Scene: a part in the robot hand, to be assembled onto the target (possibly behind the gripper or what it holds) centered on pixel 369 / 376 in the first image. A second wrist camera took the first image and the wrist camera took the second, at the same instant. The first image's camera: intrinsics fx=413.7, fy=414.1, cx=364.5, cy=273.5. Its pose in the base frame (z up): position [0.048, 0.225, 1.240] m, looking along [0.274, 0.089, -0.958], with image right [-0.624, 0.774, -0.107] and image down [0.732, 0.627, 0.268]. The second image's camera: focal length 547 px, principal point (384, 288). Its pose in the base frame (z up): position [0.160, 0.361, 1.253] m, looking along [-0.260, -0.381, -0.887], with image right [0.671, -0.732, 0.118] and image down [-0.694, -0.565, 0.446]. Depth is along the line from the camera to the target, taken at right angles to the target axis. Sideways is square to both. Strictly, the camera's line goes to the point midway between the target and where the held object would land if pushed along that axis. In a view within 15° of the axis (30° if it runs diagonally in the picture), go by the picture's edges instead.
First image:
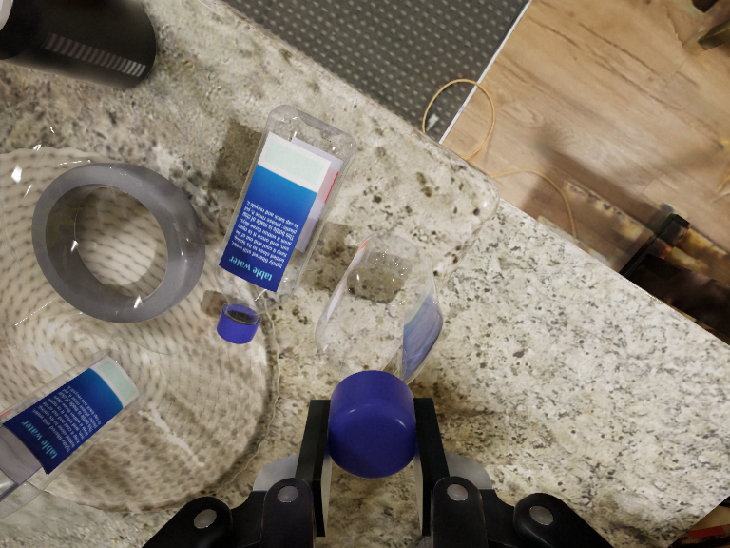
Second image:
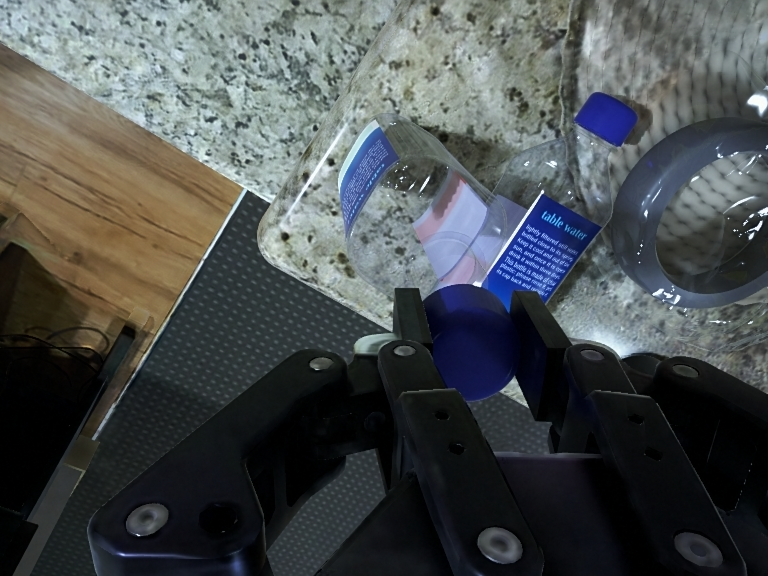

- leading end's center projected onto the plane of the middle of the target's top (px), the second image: (442, 292)
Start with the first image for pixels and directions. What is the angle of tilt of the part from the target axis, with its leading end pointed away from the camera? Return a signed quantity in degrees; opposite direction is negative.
-1.7
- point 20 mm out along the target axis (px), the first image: (363, 403)
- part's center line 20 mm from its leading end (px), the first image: (372, 446)
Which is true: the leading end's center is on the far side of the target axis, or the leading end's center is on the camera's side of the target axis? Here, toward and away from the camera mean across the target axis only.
camera's side
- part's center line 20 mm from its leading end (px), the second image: (470, 362)
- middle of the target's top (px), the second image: (453, 288)
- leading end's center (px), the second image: (459, 329)
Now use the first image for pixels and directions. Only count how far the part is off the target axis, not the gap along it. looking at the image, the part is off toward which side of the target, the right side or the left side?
the right side
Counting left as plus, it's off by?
-3.3 mm
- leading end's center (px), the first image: (372, 407)
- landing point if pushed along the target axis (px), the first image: (377, 373)
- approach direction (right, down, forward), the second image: [-0.12, -0.45, 0.89]
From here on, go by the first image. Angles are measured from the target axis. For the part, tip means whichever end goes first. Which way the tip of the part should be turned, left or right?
It should be turned to the right.
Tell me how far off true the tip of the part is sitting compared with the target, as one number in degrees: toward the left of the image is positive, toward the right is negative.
5.4°
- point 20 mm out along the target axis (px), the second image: (467, 315)
